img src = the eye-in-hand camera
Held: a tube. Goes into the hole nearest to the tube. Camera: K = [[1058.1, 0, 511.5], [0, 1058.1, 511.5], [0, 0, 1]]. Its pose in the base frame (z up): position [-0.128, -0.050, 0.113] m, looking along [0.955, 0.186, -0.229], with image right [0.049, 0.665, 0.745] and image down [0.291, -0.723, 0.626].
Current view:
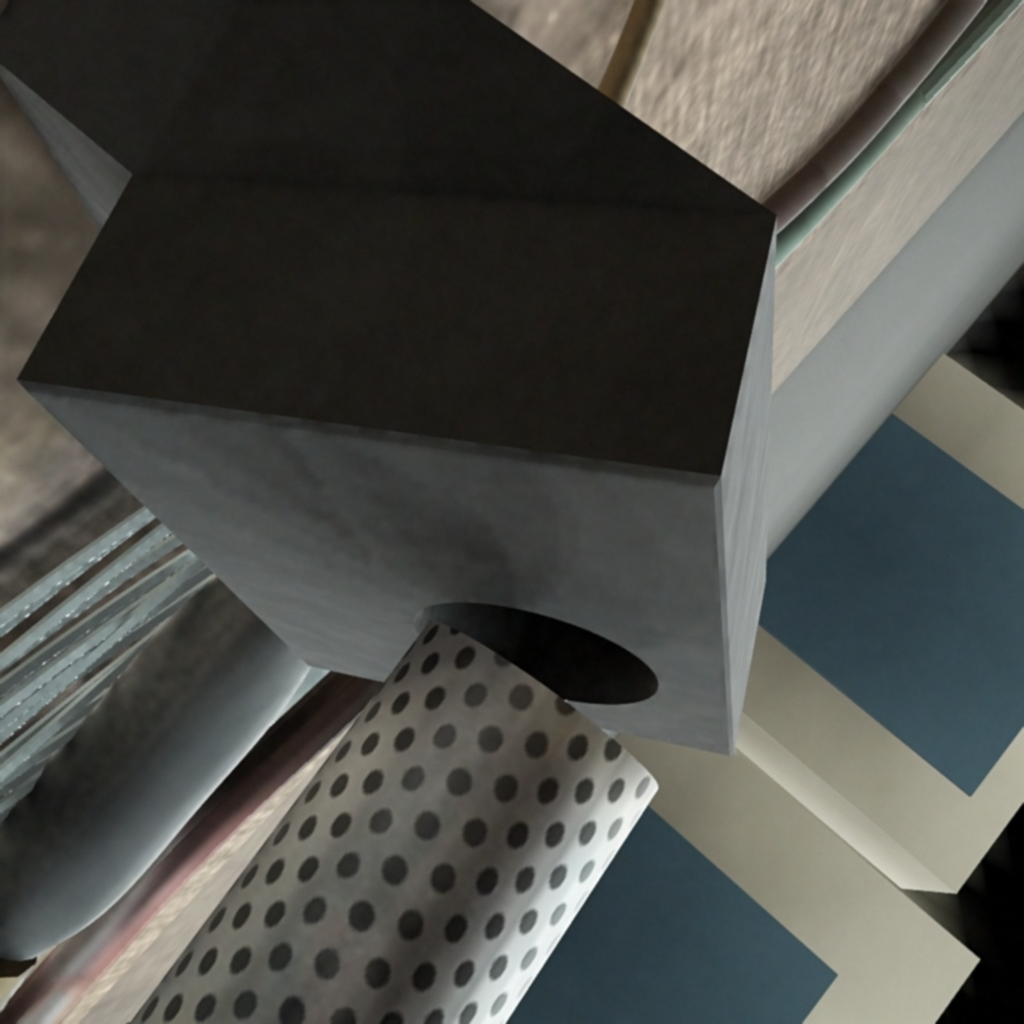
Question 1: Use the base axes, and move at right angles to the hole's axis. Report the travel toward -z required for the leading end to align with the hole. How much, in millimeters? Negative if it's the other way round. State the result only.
1.9
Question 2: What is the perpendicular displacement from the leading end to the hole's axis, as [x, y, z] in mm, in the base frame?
[14.7, -3.6, -1.9]
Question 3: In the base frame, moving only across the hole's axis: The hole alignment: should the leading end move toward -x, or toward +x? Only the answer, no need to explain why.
+x
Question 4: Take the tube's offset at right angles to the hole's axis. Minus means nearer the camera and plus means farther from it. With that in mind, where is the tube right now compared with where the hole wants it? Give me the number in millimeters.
-15.1 mm
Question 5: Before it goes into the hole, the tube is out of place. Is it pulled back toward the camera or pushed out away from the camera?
Pulled back
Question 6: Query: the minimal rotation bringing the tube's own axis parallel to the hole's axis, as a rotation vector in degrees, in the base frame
[-20, 0, -7]
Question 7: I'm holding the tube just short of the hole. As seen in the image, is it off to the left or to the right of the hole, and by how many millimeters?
To the right, 2.3 mm
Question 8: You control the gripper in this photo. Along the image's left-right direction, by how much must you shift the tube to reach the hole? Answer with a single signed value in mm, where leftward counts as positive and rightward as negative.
+2.3 mm
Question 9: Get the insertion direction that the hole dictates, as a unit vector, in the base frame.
[0.16, 0.88, -0.44]
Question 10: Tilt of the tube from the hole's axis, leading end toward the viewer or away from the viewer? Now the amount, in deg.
8° toward
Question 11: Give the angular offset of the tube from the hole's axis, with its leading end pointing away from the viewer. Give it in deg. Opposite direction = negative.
-8
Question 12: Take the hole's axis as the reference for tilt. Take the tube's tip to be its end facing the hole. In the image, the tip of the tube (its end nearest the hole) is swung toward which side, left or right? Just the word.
right
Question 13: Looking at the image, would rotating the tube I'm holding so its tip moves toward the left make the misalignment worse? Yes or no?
No
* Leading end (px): (540, 705)
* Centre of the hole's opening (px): (534, 657)
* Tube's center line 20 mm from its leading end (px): (439, 849)
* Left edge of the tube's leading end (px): (429, 624)
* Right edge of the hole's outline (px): (657, 691)
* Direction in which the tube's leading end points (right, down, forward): [0.58, -0.77, 0.25]
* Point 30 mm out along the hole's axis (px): (471, 882)
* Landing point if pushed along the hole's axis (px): (561, 626)
